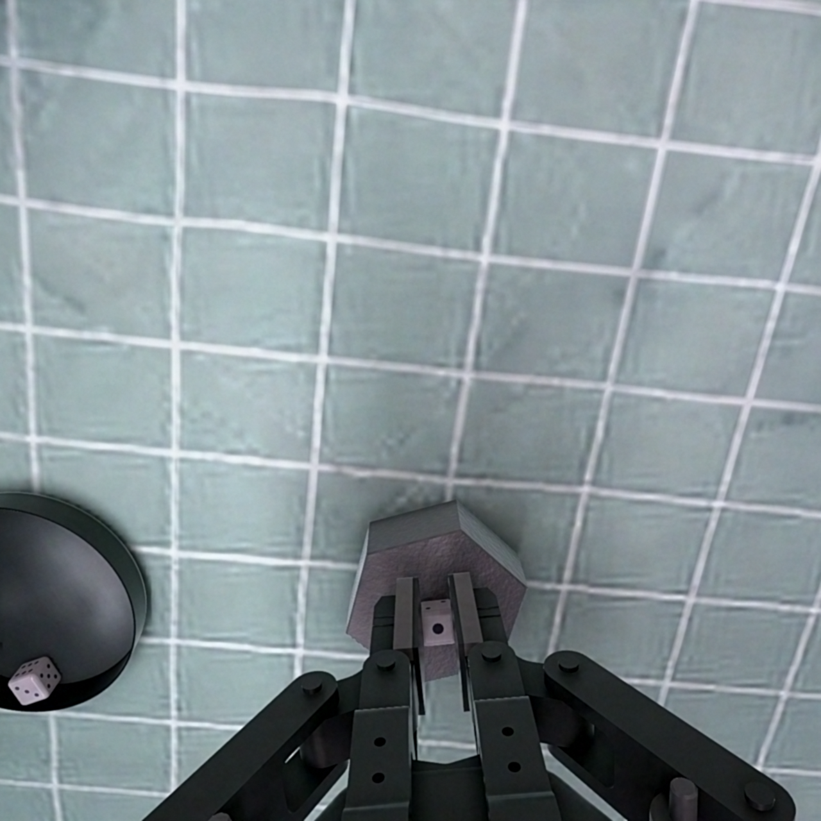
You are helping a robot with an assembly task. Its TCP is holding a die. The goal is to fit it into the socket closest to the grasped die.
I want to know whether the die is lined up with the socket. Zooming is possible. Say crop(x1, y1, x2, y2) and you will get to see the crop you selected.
crop(400, 570, 500, 670)
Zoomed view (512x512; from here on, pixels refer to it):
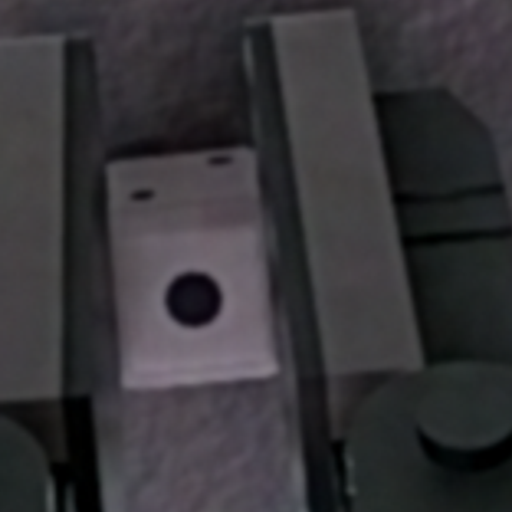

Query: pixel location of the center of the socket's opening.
(182, 212)

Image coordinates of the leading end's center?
(189, 234)

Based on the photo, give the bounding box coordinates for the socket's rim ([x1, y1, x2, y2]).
[66, 111, 297, 310]

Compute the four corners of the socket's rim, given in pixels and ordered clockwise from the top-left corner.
(66, 157), (249, 111), (297, 266), (117, 310)

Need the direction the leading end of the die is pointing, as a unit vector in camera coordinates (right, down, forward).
[0.02, -0.05, 1.00]

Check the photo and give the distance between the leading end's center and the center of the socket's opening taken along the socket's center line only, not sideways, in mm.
2.1 mm

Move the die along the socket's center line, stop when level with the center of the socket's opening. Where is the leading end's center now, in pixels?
(187, 214)

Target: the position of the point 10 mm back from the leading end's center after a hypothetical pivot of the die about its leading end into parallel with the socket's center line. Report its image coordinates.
(196, 332)

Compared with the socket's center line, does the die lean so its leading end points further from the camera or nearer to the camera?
Further

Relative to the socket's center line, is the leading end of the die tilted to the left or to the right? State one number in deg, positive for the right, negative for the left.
0

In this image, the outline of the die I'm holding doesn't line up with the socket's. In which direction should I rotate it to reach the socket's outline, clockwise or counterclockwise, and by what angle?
Counterclockwise, 10°.
